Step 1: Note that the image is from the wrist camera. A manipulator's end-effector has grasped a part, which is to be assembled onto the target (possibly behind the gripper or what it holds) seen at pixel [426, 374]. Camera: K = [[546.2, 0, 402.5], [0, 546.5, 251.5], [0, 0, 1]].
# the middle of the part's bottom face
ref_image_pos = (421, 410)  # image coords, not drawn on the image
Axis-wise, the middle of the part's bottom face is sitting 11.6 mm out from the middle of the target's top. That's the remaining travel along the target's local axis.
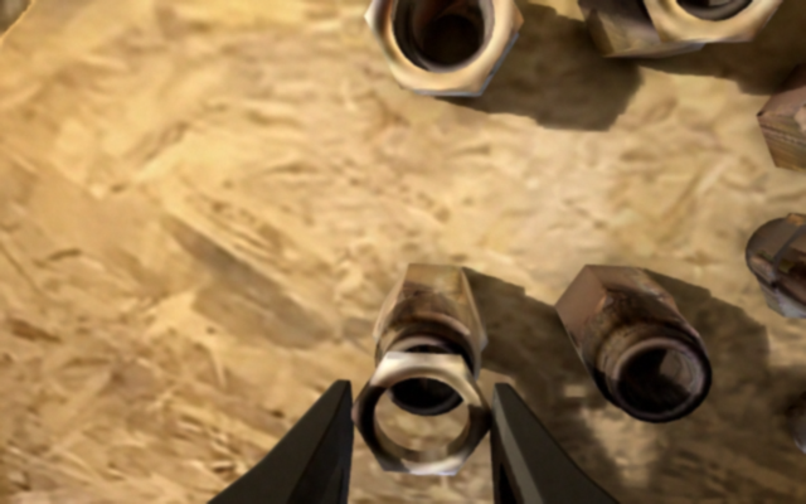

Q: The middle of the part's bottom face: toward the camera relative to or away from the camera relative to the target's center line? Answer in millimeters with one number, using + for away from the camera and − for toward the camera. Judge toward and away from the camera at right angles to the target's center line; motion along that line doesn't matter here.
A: 1.9
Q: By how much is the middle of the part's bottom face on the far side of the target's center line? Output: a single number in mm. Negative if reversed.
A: 1.9
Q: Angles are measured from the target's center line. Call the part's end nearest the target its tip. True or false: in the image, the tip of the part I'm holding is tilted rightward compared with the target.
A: False
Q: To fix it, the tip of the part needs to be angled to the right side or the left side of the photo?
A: It needs to be angled to the right side.
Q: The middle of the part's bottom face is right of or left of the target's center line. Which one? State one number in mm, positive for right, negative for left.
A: -0.3
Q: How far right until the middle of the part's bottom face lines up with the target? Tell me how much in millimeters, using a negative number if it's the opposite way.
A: 0.3
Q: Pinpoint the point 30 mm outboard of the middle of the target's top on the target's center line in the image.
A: (418, 458)
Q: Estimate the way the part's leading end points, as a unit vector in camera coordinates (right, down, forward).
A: [0.05, -0.26, 0.97]
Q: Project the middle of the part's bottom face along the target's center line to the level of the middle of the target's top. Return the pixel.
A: (424, 382)
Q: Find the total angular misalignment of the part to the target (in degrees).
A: 2°
